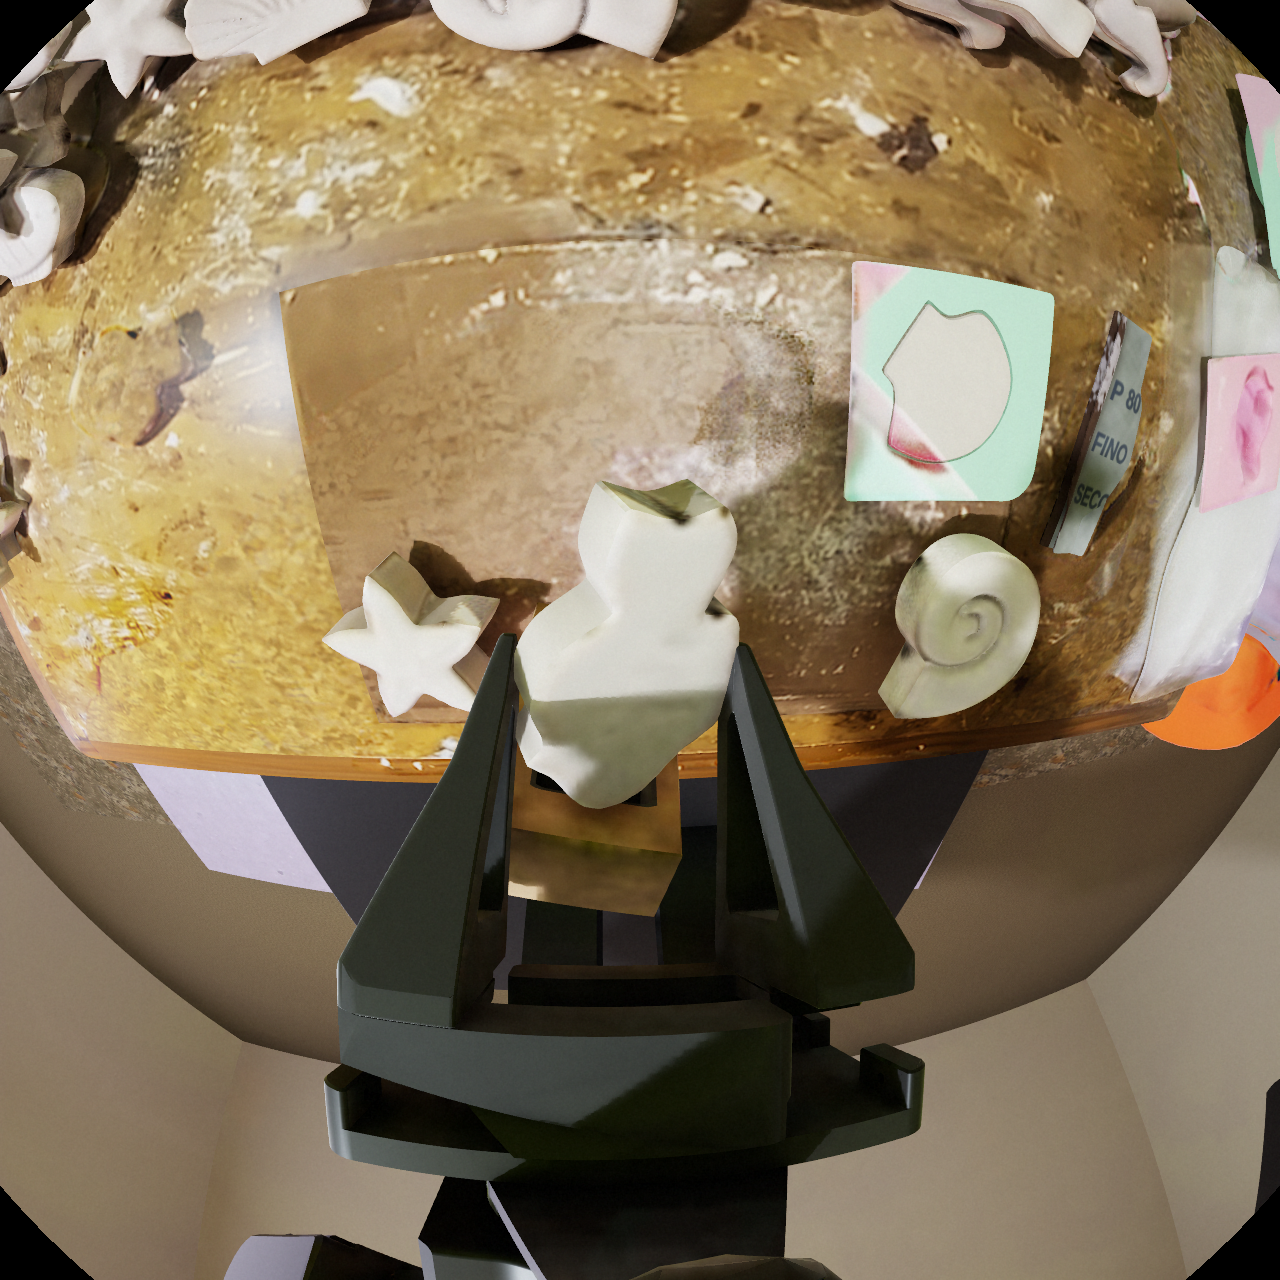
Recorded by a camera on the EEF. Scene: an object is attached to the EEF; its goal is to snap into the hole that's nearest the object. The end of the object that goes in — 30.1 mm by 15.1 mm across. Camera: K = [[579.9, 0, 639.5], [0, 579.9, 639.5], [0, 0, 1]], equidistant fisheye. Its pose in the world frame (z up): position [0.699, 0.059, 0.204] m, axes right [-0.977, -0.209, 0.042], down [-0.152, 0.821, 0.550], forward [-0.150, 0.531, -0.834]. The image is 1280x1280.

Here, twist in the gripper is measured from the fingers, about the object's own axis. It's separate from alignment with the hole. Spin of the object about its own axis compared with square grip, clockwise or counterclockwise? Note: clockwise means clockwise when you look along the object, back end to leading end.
Counterclockwise
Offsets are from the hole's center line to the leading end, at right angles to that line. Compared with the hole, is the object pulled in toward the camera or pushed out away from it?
Pulled in
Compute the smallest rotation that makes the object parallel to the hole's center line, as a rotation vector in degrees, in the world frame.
[2, 0, 1]
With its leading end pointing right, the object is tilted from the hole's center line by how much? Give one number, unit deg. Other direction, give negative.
-1
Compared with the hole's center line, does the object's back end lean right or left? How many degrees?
Right, 1 deg
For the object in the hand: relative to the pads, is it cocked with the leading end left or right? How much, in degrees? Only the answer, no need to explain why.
Left, 7 deg
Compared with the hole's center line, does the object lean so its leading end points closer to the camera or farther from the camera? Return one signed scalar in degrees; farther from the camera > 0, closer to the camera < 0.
1
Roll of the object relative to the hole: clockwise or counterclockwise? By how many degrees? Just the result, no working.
Counterclockwise, 25 deg
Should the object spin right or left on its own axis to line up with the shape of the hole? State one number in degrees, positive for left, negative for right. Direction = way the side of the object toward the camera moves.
25
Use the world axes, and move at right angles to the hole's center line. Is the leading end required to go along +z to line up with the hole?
No
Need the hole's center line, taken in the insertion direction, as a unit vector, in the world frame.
[0.00, 1.00, 0.00]
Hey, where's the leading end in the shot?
(594, 788)
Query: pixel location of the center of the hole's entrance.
(594, 773)
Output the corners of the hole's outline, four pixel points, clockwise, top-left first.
(541, 741), (651, 760), (651, 805), (532, 785)
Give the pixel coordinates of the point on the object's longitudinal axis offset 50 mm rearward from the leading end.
(634, 633)
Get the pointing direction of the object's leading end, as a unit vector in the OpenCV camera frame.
[-0.22, 0.81, 0.55]
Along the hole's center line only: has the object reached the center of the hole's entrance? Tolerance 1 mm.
No
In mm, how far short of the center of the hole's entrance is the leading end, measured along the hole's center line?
4.0 mm
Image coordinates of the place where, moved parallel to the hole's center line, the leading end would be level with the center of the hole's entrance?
(591, 798)
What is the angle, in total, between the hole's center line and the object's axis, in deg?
2 deg
